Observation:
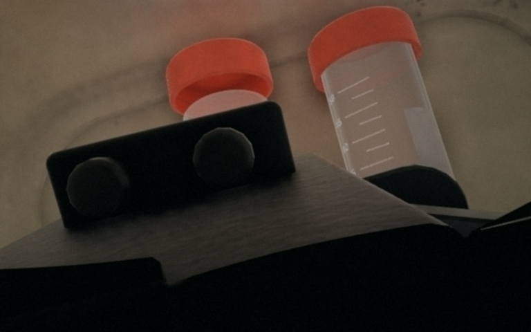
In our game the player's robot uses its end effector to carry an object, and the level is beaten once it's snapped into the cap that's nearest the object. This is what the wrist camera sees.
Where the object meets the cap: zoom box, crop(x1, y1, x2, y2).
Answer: crop(110, 0, 310, 200)
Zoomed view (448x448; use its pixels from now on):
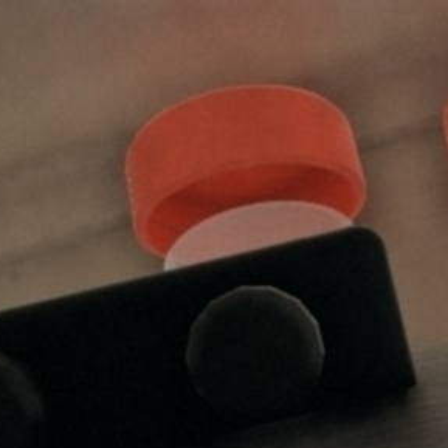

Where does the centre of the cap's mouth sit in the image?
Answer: (252, 217)

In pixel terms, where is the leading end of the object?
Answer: (263, 258)

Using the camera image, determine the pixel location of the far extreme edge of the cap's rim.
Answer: (261, 259)

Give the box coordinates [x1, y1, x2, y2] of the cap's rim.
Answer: [146, 162, 357, 262]

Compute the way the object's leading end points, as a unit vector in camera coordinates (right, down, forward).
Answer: [-0.21, -0.90, 0.38]

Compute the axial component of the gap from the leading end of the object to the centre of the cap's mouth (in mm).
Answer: 5

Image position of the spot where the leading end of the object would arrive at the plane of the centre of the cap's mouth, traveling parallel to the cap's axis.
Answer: (257, 227)

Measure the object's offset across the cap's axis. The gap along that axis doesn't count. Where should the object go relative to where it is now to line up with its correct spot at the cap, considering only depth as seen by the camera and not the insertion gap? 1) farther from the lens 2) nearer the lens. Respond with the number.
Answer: 2

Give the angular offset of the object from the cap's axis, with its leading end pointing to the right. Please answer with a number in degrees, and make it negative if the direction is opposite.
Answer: 0

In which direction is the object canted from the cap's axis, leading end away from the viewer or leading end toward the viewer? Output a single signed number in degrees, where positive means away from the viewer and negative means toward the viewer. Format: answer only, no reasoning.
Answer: 7

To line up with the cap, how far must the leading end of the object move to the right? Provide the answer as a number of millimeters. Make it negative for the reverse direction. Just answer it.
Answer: 0
